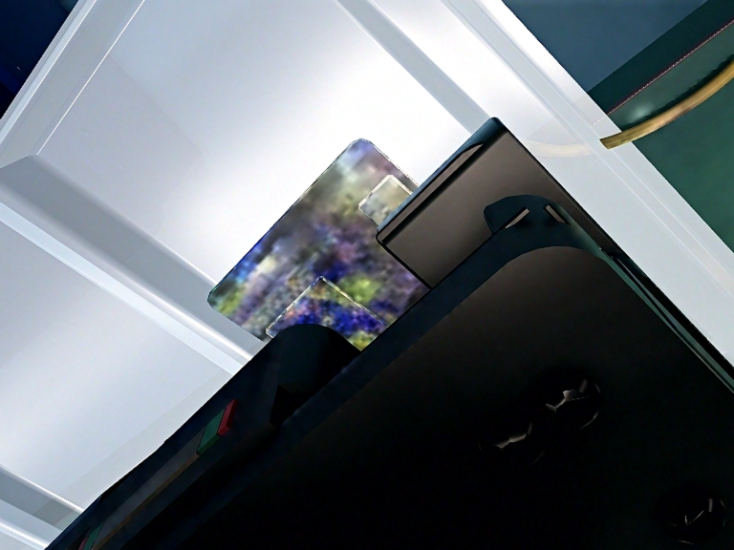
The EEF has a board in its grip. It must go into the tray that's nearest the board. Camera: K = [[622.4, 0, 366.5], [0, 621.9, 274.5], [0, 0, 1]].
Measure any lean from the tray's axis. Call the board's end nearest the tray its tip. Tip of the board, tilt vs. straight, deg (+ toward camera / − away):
5°

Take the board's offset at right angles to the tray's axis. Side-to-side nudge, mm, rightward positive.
1.2 mm

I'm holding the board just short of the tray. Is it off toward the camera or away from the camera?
It's off away from the camera.

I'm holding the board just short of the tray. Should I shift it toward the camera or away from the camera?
I should shift it toward the camera.

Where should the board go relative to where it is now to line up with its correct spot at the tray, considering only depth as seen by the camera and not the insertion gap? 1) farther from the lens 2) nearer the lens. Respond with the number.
2
